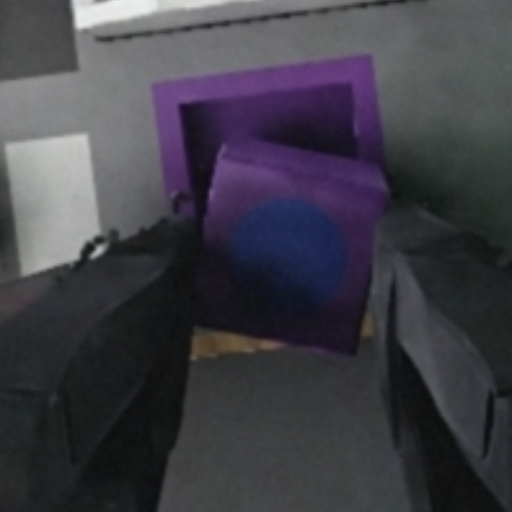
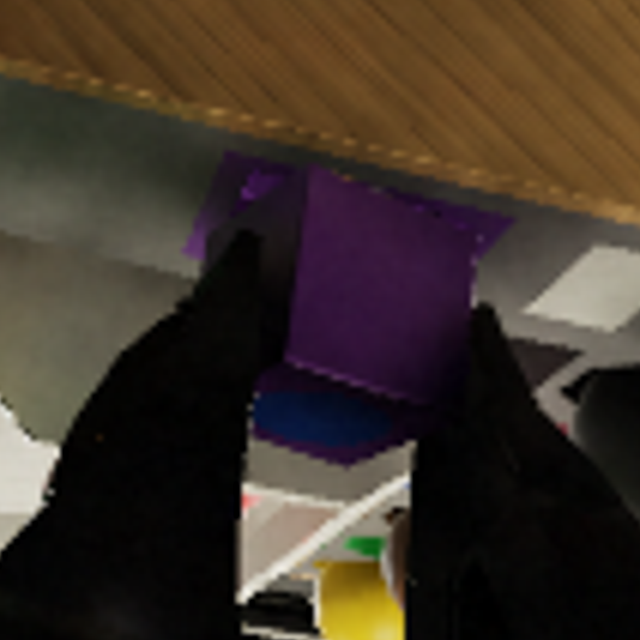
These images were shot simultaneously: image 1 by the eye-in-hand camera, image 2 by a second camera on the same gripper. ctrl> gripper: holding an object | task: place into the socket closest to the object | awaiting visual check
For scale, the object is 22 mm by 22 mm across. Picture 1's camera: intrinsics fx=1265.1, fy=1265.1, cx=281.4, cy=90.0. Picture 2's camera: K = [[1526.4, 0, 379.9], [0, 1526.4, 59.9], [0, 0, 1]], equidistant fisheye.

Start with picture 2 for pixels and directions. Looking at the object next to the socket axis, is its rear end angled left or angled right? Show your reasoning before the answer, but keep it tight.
Leading end at (340, 232)
20 mm back along its center line: (320, 401)
If it were straight, that would be at (313, 405)
The difference has a component of 6.2 px right
At about 9.66 px/mm, that's 6.2 / 9.66 = 0.6 mm
Its rear end leans asin(0.6 / 20) = 2° that way, so its leading end points left
=> Right
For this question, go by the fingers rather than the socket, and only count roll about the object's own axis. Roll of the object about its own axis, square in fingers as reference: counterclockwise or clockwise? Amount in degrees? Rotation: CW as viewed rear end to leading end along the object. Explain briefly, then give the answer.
Across its leading end, its midline runs from (254, 197) to (421, 264)
Square in the fingers, that would run from (246, 204) to (431, 257)
So it's rolled about 11° clockwise
=> 11° clockwise
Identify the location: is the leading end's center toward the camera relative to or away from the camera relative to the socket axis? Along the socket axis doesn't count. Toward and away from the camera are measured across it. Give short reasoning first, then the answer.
Leading end at (340, 232), socket at (339, 238)
Gap along the axis ≈ 2.0 mm
Pushed straight in, it lands at (343, 215)
Its miss has a component of 23.1 px toward the camera
Scale that way ≈ 3.52 px/mm
Offset = 23.1 / 3.52 = 6.6 mm
=> Toward
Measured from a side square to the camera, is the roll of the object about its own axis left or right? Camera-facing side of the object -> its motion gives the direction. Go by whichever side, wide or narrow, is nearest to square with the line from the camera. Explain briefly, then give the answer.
Across its leading end, its midline runs from (254, 197) to (421, 264)
Square to the camera, that would run from (240, 219) to (440, 243)
So it's rolled about 30° right
=> Right
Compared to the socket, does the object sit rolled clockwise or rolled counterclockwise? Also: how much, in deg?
18° clockwise
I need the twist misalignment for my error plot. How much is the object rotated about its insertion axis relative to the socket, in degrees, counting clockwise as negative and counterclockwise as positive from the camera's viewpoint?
-18°
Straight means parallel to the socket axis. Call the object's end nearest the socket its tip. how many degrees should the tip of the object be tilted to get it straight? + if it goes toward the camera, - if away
+5°
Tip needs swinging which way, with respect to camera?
Toward the camera.
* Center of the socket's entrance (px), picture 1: (275, 179)
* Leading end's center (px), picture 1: (288, 224)
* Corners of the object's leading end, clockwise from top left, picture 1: (228, 133), (380, 164), (349, 314), (197, 283)
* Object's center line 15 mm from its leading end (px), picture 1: (287, 246)
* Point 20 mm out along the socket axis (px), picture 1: (272, 188)
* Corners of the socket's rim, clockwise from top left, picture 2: (253, 169), (480, 224), (413, 296), (211, 249)
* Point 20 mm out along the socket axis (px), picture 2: (313, 405)
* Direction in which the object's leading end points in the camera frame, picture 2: [0.09, -0.82, 0.57]
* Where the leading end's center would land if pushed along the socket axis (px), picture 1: (289, 223)
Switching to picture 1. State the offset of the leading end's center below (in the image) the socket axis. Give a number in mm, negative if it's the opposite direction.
6.3
